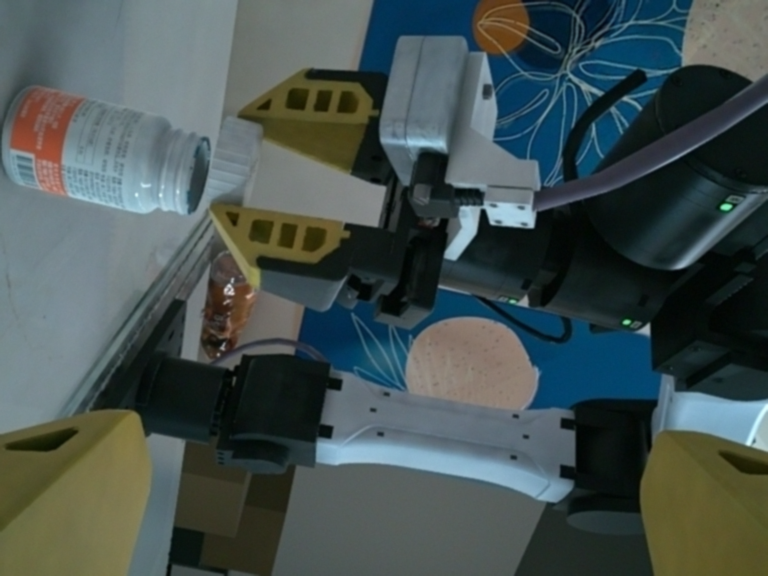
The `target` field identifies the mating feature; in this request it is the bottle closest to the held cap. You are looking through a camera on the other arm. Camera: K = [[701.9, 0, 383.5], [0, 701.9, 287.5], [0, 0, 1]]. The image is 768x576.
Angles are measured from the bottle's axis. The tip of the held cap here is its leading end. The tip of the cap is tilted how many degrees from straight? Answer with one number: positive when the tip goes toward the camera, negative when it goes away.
+2.5°
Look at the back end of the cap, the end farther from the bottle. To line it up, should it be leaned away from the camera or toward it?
Toward it
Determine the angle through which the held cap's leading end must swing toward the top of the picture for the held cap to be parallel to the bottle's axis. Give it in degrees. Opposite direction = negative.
-0.5
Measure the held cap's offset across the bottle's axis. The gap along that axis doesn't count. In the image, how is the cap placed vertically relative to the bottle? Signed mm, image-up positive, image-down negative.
+7.5 mm
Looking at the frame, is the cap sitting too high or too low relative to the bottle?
Too high
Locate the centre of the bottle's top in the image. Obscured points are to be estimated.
(200, 176)
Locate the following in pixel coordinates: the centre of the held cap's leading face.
(218, 163)
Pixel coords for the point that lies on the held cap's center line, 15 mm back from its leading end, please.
(252, 171)
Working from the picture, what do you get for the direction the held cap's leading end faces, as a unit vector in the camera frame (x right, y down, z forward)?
[-0.97, -0.23, -0.13]
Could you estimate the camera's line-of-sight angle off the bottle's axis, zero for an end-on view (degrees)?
78.5 deg
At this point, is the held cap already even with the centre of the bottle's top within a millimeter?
No
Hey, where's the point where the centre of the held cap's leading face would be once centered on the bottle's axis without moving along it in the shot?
(215, 179)
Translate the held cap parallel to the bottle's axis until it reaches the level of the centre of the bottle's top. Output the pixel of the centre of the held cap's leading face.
(203, 159)
